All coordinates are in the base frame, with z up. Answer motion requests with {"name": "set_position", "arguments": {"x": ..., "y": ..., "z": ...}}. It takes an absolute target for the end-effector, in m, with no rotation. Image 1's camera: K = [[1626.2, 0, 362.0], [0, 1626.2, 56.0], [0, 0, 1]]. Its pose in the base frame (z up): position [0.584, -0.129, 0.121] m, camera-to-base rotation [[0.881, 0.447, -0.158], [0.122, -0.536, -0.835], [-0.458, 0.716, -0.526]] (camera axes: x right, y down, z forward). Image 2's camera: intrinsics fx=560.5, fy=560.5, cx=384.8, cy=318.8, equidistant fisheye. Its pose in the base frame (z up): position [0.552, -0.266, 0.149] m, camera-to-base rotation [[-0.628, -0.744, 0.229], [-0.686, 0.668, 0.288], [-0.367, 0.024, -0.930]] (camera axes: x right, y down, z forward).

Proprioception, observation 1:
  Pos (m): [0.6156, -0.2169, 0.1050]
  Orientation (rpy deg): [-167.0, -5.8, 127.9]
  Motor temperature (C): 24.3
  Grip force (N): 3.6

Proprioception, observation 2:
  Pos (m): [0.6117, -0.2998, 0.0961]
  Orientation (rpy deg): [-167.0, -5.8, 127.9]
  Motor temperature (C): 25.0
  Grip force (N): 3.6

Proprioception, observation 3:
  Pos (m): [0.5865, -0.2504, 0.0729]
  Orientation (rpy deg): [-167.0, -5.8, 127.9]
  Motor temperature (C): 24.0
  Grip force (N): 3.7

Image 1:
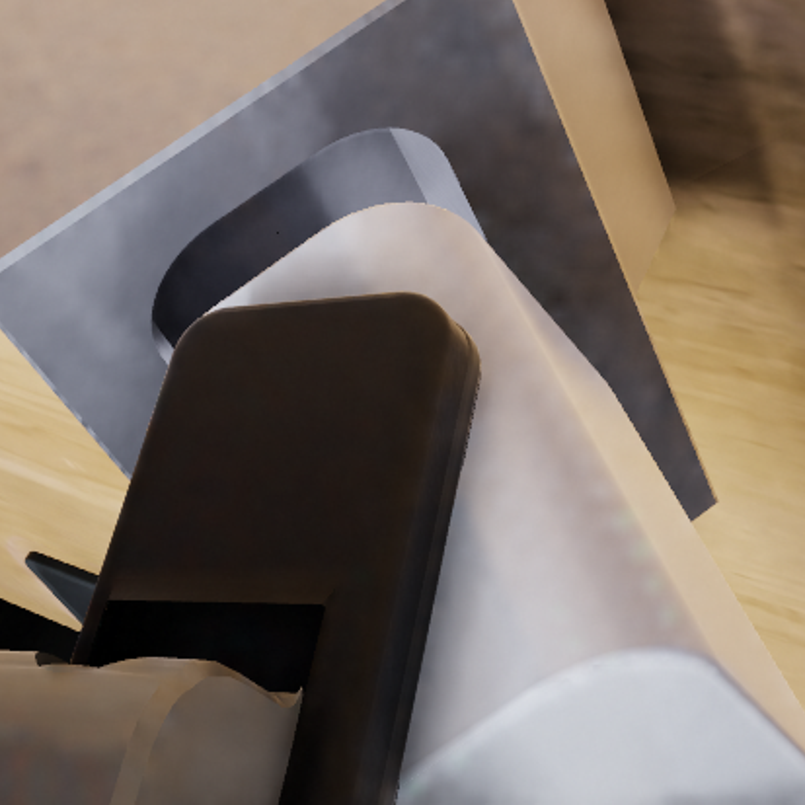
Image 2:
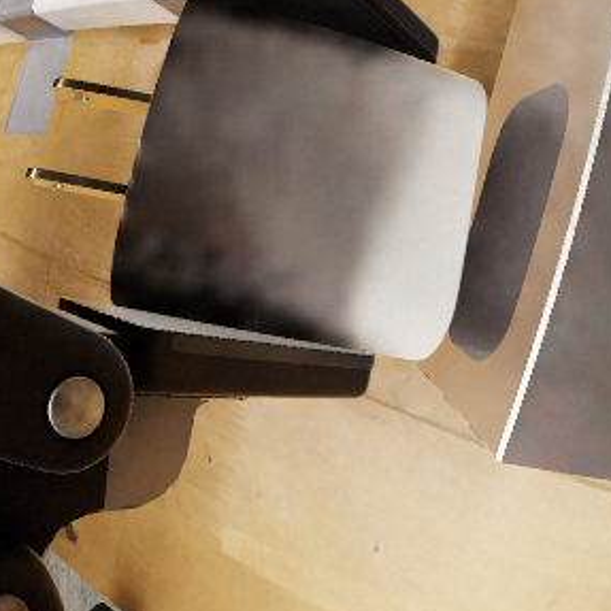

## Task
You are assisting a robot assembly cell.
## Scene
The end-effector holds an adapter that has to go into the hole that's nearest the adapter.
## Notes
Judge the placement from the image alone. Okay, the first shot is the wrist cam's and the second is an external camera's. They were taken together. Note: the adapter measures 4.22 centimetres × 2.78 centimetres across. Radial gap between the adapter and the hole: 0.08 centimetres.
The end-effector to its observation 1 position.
{"name": "set_position", "arguments": {"x": 0.6156, "y": -0.2169, "z": 0.1050}}
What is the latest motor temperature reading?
24.0 C
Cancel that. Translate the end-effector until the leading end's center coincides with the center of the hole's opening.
{"name": "set_position", "arguments": {"x": 0.5800, "y": -0.2583, "z": 0.0669}}
